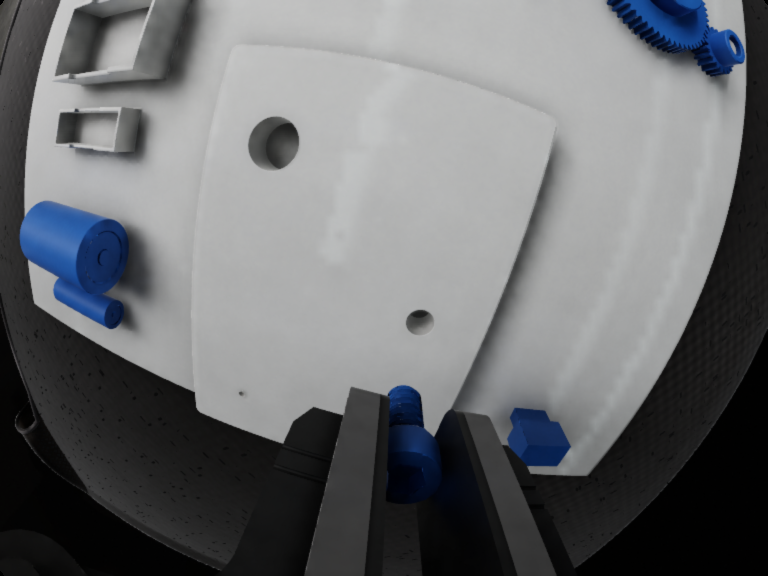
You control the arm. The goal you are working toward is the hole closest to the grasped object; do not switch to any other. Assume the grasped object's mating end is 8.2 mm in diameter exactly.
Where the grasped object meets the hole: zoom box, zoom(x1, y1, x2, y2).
zoom(260, 230, 570, 540)
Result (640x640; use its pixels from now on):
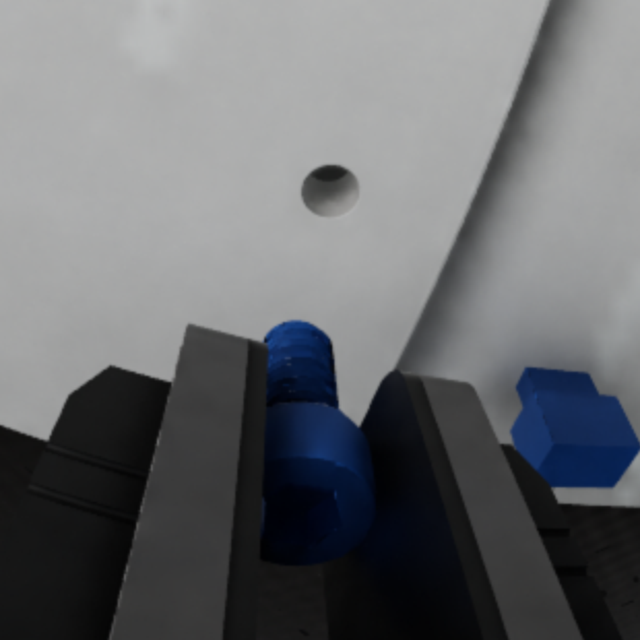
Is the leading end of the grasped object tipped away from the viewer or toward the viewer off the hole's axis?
Away
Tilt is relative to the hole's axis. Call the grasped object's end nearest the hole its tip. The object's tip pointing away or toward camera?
away
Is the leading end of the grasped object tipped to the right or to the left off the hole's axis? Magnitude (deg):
Left, 1.2°
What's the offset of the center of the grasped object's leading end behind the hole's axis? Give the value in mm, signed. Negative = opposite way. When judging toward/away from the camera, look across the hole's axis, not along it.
4
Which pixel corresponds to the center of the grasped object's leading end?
(297, 350)
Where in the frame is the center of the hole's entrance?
(330, 192)
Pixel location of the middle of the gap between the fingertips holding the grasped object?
(297, 486)
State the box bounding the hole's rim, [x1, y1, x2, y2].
[302, 165, 359, 217]
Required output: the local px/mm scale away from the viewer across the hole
5.8
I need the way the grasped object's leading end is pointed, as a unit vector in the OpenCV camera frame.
[0.05, -0.17, 0.98]
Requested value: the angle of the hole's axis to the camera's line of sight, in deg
25.8°
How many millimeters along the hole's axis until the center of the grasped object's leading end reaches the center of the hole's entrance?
34 mm
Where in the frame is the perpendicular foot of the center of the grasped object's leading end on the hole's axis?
(340, 321)
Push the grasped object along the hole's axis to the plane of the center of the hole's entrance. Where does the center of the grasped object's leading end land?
(299, 216)
